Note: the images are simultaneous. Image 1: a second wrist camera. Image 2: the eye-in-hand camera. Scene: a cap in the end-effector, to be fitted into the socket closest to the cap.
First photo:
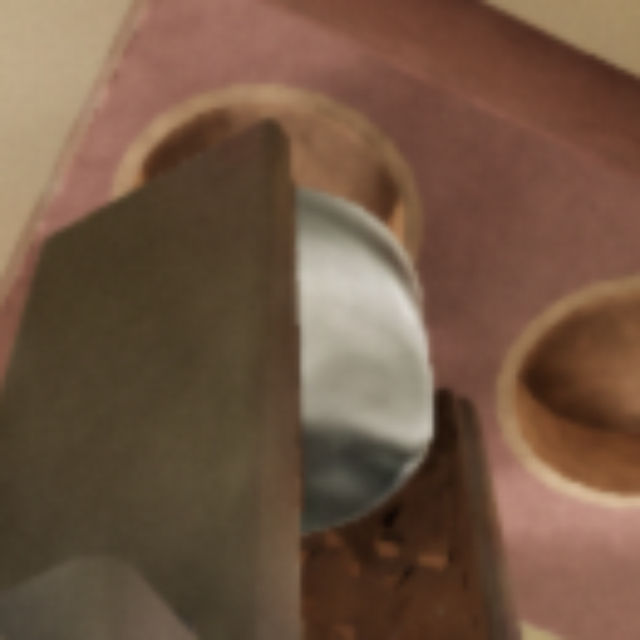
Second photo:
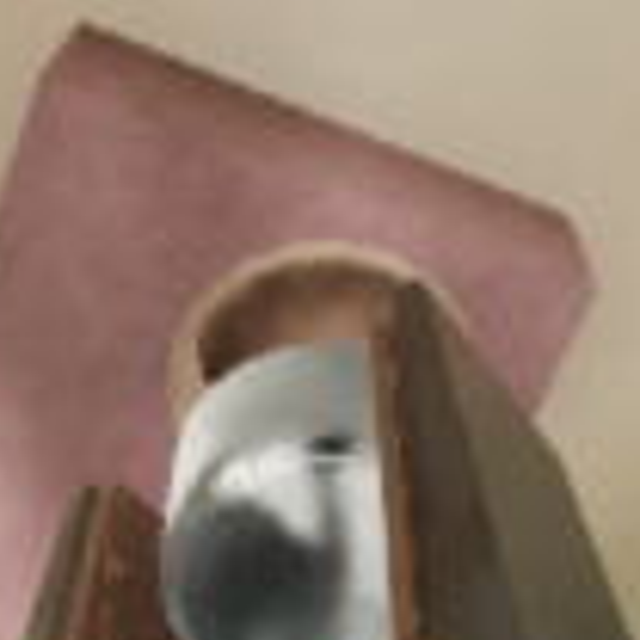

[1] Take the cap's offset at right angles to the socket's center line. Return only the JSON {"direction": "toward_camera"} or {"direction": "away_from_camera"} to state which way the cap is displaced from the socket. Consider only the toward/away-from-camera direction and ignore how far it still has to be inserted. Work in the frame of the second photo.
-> {"direction": "away_from_camera"}
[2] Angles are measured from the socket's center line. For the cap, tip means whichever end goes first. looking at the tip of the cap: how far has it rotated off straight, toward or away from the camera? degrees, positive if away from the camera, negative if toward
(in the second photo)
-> -4°
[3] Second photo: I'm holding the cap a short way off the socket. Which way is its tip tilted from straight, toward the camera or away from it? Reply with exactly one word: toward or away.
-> toward
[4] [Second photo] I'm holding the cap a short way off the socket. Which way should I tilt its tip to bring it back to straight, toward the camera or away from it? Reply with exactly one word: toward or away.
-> away
